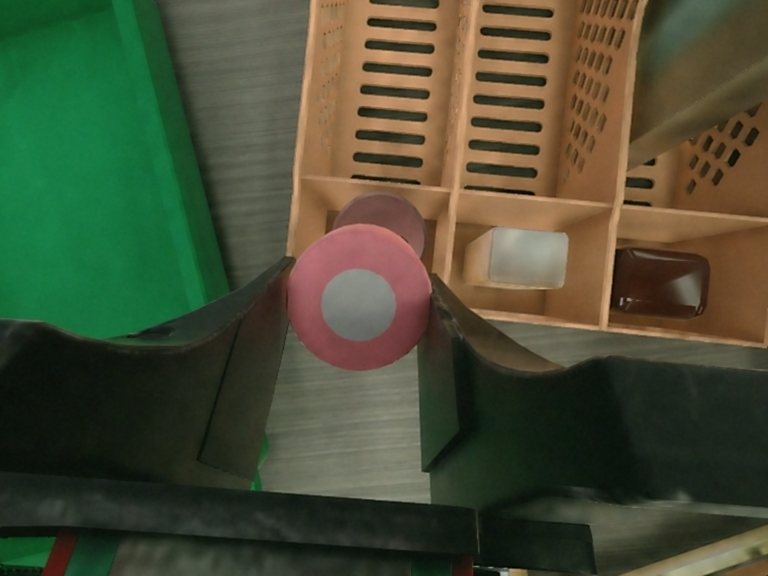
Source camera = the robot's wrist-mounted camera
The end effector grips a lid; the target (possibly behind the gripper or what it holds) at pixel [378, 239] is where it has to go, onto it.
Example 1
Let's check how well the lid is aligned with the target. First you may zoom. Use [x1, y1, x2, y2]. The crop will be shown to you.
[210, 190, 500, 480]
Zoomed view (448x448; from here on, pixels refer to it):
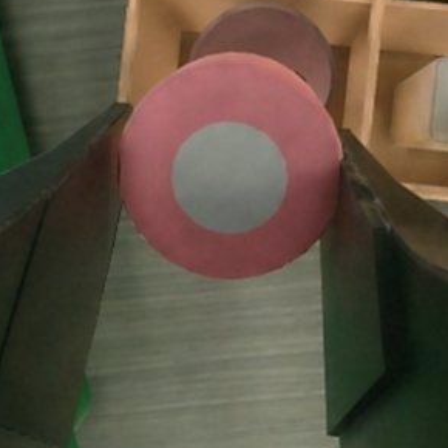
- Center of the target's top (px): (261, 76)
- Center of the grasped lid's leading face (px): (235, 150)
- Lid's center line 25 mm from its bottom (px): (229, 178)
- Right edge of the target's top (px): (336, 76)
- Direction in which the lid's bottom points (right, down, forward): [-0.01, -0.21, 0.98]
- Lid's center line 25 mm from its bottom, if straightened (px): (224, 149)
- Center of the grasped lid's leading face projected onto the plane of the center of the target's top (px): (245, 151)
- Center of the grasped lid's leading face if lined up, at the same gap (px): (254, 59)
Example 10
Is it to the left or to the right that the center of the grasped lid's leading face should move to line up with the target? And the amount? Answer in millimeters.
Right, 4.4 mm
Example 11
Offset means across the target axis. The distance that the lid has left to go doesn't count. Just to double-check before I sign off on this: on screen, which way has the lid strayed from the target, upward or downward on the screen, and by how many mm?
Downward, 20.8 mm
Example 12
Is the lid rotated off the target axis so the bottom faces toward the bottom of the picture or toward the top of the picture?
Up
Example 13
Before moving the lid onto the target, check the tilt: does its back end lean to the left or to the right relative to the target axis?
Right
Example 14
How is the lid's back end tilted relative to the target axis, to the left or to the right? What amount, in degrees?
Right, 2°
